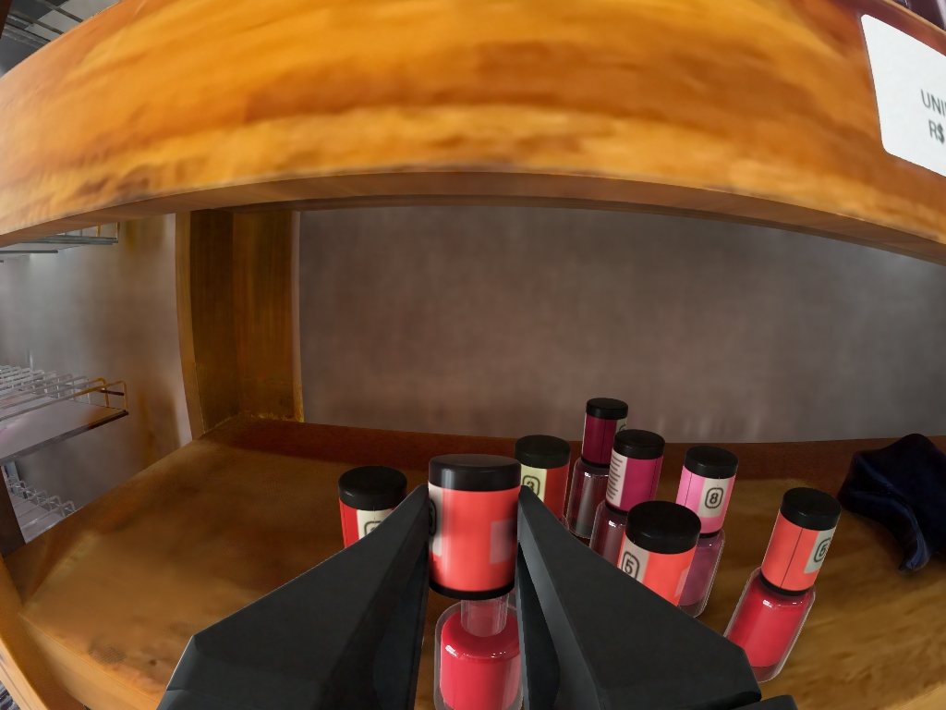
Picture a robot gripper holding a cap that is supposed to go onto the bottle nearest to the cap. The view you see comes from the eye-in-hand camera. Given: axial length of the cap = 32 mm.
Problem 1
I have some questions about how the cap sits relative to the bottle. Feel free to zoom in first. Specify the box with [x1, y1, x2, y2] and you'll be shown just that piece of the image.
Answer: [320, 370, 660, 710]
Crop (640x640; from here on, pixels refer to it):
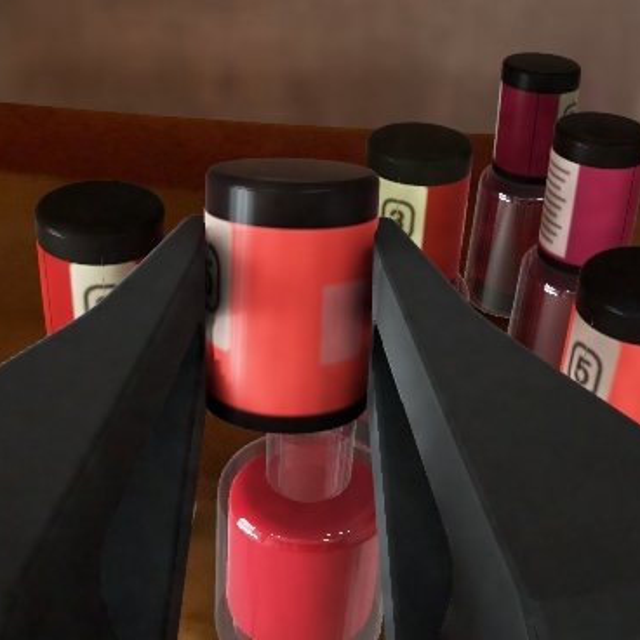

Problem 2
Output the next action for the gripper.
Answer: Tilt the cap's back end 15° nearer to the camera, pivoting on its lower end. Move the cap 4 mm to the right and 8 mm further from the camera. Then slide it straight on.

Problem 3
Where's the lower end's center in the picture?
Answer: (285, 399)

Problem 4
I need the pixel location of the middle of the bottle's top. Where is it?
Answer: (311, 419)

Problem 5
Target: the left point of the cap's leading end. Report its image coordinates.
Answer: (204, 394)

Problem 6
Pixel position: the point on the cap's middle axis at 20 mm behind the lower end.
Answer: (290, 258)

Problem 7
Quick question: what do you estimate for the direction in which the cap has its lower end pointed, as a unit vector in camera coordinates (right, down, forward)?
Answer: [-0.03, 1.00, -0.07]

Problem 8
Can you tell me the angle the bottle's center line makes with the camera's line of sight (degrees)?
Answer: 50

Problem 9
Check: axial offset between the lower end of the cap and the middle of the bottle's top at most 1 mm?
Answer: no

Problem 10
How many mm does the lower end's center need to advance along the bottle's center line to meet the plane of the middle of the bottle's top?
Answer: 10 mm

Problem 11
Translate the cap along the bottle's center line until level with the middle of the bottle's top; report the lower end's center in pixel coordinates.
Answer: (283, 453)

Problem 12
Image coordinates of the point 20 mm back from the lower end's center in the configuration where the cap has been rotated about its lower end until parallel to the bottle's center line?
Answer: (290, 274)
